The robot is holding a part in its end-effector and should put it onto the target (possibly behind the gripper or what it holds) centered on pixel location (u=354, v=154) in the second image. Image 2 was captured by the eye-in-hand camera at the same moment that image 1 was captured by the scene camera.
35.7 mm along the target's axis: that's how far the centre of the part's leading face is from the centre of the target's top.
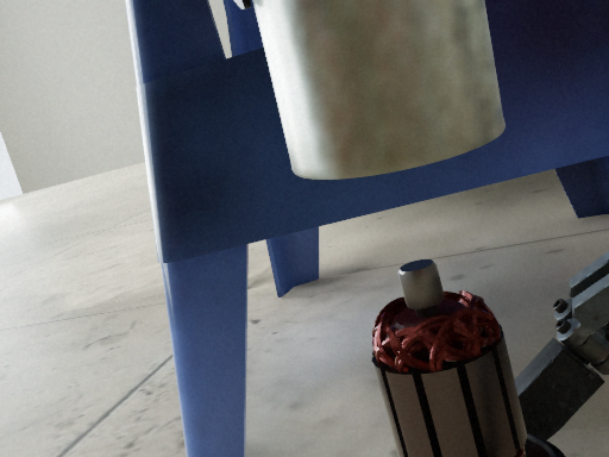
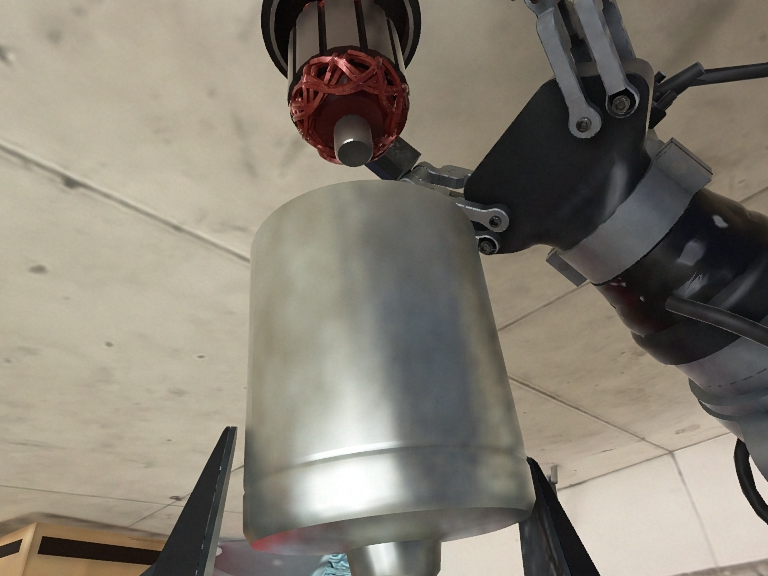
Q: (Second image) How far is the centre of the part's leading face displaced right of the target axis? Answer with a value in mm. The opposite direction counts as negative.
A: 0.0
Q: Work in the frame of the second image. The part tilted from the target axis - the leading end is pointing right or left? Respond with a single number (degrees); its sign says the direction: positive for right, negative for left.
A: 0
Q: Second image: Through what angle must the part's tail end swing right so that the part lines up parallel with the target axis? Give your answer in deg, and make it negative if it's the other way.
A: 0
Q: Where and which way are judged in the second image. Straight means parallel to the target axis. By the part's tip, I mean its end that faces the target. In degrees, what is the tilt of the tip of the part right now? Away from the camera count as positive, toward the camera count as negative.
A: -5°
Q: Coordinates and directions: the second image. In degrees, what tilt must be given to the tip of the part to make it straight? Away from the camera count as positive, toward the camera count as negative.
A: +5°
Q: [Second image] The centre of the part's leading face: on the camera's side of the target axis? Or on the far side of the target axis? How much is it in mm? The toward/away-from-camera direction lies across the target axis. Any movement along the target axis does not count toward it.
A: 5.1 mm to the far side
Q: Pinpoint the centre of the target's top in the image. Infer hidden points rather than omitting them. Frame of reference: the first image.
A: (416, 265)
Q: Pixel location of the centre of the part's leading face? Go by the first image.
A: (396, 146)
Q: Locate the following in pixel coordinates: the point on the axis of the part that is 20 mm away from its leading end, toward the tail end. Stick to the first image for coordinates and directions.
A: (381, 75)
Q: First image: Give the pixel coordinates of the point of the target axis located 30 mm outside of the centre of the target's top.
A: (391, 167)
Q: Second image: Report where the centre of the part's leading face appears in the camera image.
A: (364, 256)
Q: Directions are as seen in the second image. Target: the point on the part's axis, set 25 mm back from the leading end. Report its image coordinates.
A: (373, 341)
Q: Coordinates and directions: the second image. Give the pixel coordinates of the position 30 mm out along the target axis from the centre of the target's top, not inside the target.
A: (361, 227)
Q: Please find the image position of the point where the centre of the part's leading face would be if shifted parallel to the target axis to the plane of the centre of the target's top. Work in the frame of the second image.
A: (355, 167)
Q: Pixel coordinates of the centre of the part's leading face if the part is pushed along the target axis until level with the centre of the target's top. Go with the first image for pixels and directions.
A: (426, 267)
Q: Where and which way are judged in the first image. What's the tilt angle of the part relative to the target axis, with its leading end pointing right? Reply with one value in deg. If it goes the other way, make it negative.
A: -3
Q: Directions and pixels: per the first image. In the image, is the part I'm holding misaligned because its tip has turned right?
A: No
